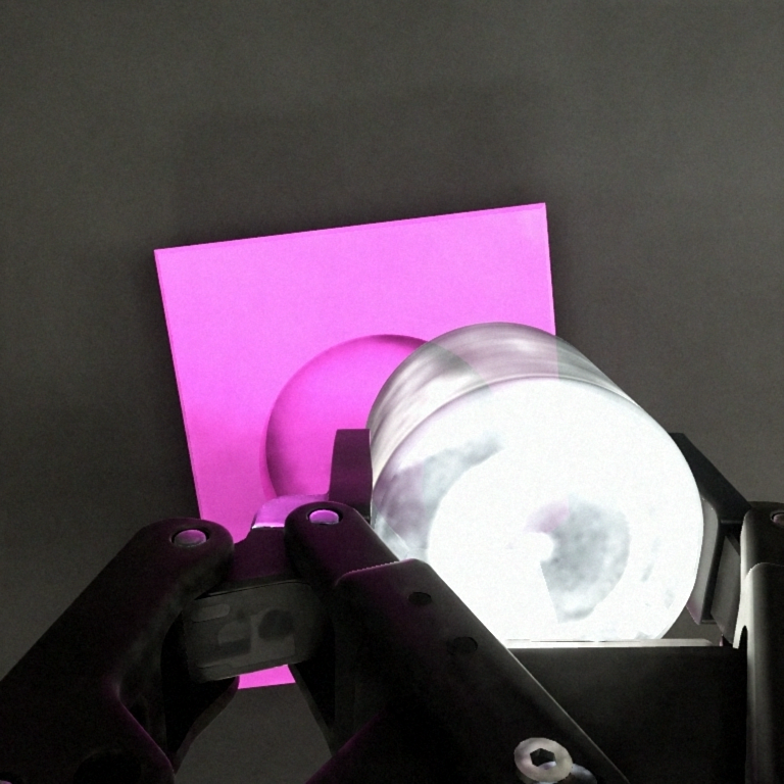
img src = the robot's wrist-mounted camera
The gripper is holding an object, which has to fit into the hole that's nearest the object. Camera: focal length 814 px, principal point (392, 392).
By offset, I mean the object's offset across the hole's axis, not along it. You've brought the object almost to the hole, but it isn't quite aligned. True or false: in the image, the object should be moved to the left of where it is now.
True
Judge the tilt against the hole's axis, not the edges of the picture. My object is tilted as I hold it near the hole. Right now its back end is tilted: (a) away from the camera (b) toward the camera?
a
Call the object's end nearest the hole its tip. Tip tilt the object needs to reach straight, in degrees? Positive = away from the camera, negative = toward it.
+3.7°
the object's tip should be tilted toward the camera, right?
no
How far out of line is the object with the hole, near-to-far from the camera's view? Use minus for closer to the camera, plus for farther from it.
-1 mm
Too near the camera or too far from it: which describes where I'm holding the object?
Too near the camera.
